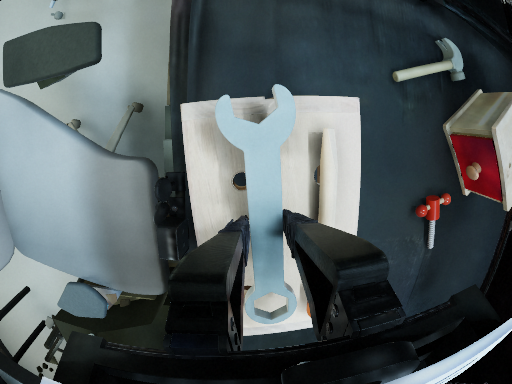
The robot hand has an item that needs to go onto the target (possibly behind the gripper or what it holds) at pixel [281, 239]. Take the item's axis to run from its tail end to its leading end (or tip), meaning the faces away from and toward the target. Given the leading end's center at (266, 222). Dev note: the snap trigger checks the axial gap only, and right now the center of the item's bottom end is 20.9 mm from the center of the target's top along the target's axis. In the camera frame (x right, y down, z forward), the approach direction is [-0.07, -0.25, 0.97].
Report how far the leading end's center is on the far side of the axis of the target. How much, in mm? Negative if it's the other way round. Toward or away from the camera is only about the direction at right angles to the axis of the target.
-26.1
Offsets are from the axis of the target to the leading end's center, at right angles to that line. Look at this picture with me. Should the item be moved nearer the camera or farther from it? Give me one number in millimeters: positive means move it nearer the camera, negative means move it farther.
-26.1 mm
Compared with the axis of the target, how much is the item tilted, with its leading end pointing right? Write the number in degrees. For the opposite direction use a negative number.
1
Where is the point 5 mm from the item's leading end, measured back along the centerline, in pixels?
(267, 225)
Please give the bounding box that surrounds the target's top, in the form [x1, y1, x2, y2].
[179, 96, 360, 337]
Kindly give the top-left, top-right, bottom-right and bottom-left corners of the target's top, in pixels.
(179, 103), (360, 96), (344, 321), (216, 337)
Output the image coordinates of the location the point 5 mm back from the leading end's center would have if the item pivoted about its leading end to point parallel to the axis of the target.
(267, 225)
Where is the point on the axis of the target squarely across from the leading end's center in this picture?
(286, 252)
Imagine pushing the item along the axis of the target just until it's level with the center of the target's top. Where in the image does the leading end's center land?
(263, 211)
